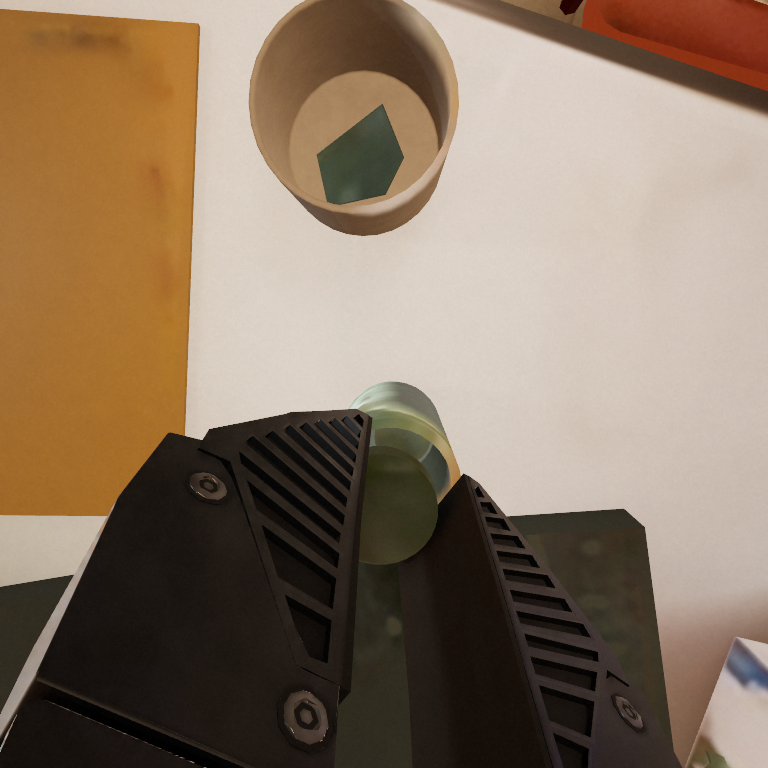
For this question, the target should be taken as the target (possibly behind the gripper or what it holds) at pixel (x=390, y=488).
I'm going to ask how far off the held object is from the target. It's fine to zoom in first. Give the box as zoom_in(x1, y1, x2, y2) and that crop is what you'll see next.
zoom_in(260, 350, 500, 590)
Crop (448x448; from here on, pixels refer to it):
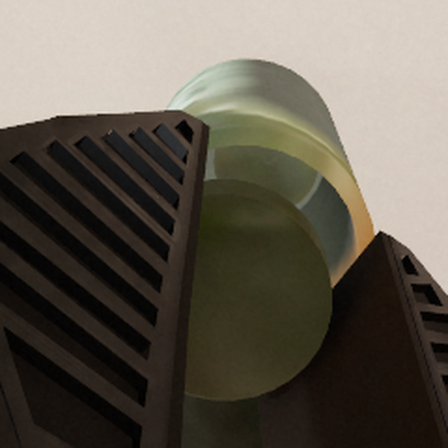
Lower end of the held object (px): (224, 277)
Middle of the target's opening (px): (243, 257)
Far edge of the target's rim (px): (236, 367)
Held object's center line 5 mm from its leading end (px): (222, 295)
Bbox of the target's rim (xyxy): [127, 145, 357, 365]
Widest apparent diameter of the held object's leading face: 208 px
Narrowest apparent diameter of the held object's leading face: 195 px
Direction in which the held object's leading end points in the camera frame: [0.03, -0.18, 0.98]
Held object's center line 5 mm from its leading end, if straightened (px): (222, 293)
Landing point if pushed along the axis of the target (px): (228, 234)
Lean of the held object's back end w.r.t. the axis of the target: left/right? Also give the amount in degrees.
0°
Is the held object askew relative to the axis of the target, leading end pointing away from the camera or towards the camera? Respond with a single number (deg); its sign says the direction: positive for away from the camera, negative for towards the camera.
-2
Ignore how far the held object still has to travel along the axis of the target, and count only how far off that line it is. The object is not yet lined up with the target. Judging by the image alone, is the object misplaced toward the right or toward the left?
Toward the left
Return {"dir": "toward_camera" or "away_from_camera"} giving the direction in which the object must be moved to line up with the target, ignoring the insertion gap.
{"dir": "away_from_camera"}
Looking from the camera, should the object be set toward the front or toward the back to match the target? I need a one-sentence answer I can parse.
It should be set toward the back.
